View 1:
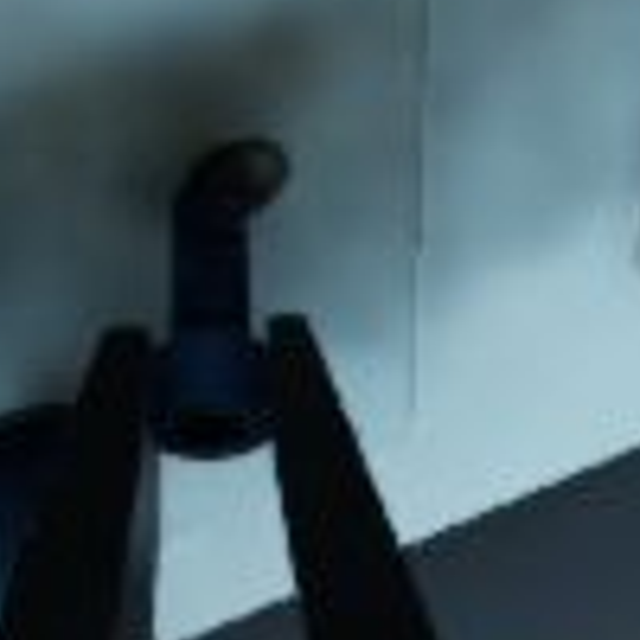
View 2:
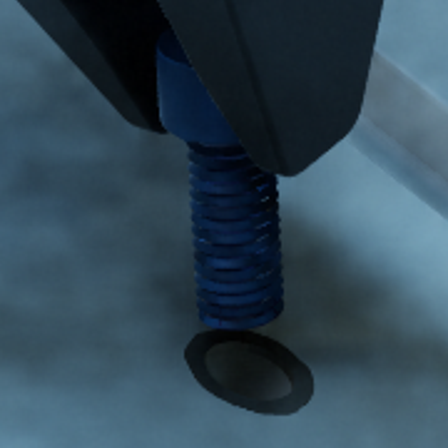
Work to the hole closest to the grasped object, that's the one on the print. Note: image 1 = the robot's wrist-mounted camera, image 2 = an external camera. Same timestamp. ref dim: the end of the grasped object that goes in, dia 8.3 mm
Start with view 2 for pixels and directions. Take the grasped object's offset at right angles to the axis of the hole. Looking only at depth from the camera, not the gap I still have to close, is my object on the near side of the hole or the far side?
It's on the far side.
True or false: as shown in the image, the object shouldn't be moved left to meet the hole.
True
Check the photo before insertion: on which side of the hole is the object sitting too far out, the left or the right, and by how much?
The left, 3 mm
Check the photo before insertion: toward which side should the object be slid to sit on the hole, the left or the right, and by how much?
The right, 3 mm
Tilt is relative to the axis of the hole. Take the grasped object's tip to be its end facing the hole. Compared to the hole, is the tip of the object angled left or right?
Right.
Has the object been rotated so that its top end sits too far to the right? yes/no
no
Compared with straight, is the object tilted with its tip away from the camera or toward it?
It's tilted with its tip toward the camera.
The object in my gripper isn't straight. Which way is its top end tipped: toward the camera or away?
Away from the camera.
